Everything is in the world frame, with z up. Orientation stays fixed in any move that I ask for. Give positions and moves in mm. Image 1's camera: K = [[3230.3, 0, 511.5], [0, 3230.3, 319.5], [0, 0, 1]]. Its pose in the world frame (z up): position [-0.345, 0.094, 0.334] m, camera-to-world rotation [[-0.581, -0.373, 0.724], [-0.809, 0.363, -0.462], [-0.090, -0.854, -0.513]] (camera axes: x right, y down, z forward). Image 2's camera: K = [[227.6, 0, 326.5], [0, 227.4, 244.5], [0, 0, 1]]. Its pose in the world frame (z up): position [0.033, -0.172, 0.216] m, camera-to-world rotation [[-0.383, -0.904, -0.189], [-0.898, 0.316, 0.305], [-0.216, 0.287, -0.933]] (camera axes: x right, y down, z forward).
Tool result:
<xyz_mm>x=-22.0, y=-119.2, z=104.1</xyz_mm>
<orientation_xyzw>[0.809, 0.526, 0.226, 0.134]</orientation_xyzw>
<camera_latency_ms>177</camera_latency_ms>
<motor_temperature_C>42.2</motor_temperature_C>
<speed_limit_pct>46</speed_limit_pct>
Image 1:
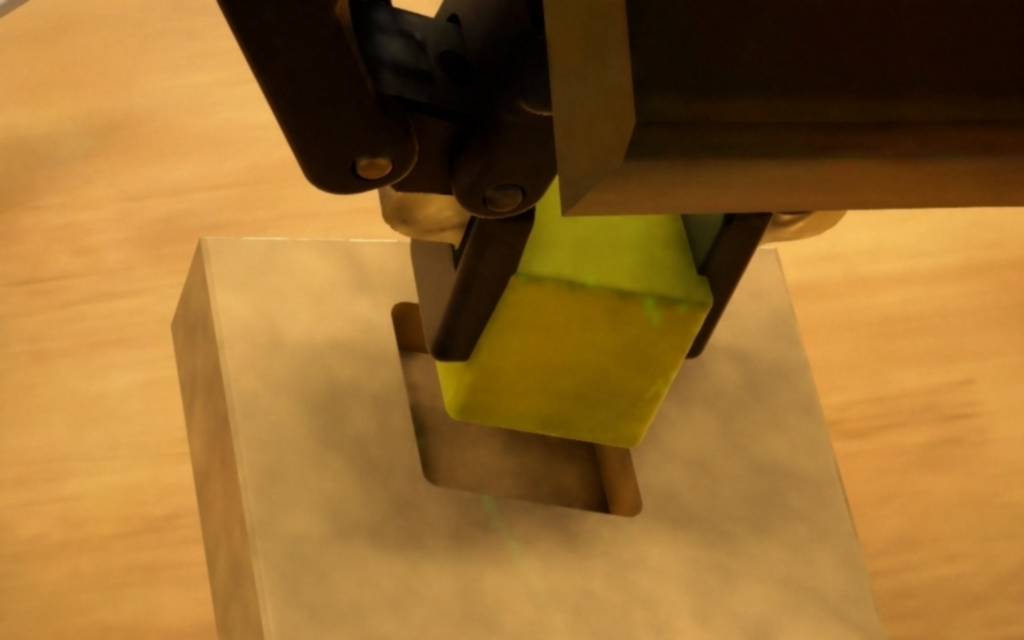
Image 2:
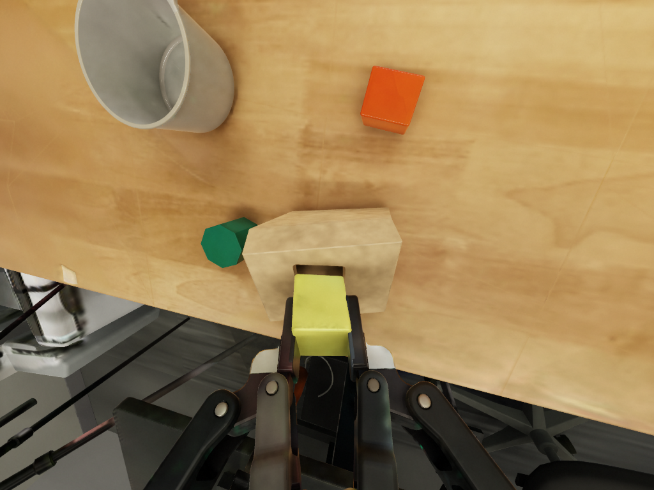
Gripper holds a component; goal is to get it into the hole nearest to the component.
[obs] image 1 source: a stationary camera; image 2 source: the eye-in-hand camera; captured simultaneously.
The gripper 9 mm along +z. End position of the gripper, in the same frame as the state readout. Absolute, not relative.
x=-22.0, y=-119.2, z=113.1

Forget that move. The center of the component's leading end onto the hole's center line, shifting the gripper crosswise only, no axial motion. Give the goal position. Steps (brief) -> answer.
Now at x=-22.0, y=-119.2, z=104.1
Move by x=-2.8, y=1.1, z=-1.5
x: -22.0 - 2.8 = -24.8
y: -119.2 + 1.1 = -118.1
z: 104.1 - 1.5 = 102.6
Answer: x=-24.8, y=-118.1, z=102.6
